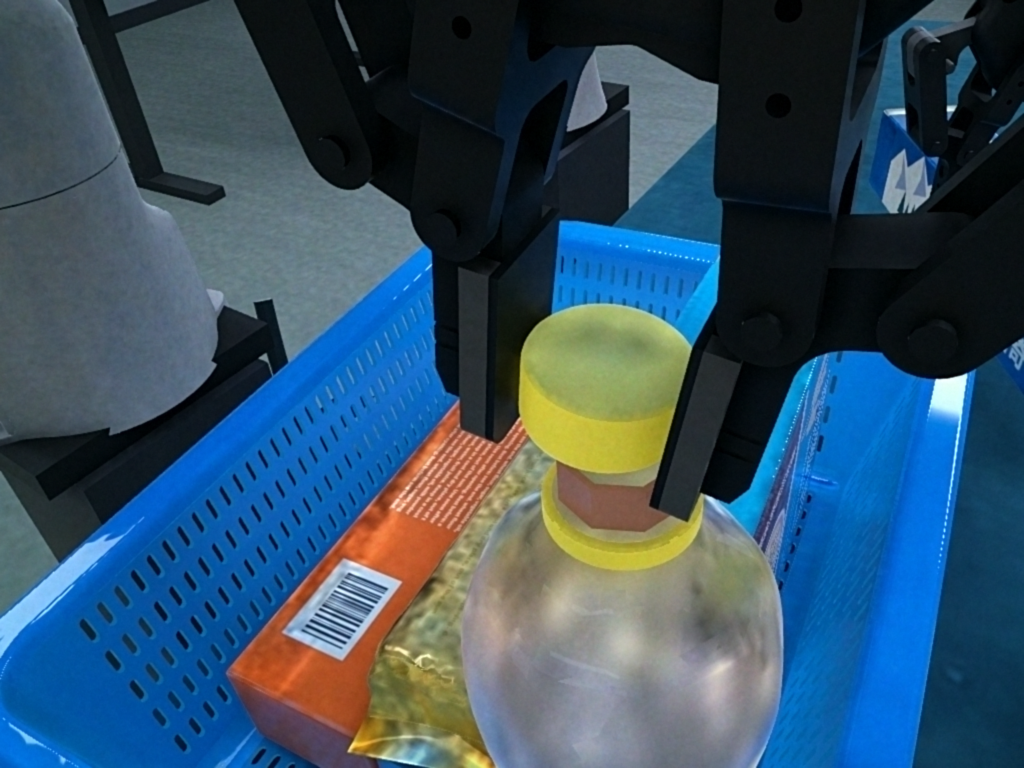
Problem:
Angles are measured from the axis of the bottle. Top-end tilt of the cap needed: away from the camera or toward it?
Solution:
The top end needs tilting 5° away from the camera.
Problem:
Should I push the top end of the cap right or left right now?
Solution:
Left
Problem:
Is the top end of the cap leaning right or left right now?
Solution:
Right
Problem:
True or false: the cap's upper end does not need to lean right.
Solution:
true
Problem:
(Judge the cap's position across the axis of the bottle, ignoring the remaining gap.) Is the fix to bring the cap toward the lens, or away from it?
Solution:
Toward the lens, 2.1 mm.
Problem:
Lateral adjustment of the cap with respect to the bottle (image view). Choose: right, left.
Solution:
Right
